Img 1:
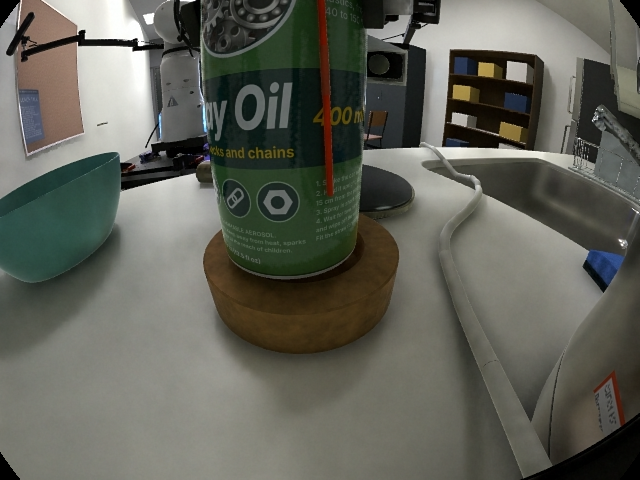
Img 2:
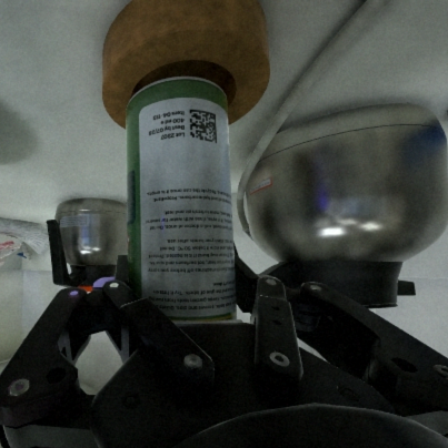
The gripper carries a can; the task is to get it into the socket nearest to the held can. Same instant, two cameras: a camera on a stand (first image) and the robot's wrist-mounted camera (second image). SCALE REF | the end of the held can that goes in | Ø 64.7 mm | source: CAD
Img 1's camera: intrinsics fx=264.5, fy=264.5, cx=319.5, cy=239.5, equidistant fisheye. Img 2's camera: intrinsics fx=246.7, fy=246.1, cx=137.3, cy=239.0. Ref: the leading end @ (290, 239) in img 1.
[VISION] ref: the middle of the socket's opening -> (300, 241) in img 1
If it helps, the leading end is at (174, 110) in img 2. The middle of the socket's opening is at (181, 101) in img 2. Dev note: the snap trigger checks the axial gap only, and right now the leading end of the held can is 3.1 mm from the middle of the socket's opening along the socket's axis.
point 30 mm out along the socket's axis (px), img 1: (298, 186)
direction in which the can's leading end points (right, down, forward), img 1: [0.00, 0.85, 0.53]
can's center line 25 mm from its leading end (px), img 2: (175, 146)
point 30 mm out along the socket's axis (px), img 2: (182, 146)
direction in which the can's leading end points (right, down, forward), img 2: [-0.01, -1.00, 0.08]
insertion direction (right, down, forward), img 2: [-0.01, -1.00, 0.09]
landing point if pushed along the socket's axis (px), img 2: (174, 105)
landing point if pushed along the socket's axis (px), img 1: (291, 244)
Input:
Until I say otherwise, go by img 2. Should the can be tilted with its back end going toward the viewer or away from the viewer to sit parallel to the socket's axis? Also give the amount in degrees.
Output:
1° toward
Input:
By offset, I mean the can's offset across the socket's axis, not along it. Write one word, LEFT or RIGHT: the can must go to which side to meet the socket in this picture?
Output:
RIGHT
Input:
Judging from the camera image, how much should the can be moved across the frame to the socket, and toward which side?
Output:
4.3 mm toward the right
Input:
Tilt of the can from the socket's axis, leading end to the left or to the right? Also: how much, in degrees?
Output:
0°
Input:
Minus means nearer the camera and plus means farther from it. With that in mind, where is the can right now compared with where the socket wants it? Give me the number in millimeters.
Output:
+3.2 mm
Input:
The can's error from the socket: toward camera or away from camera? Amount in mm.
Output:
Away from camera, 3.2 mm.
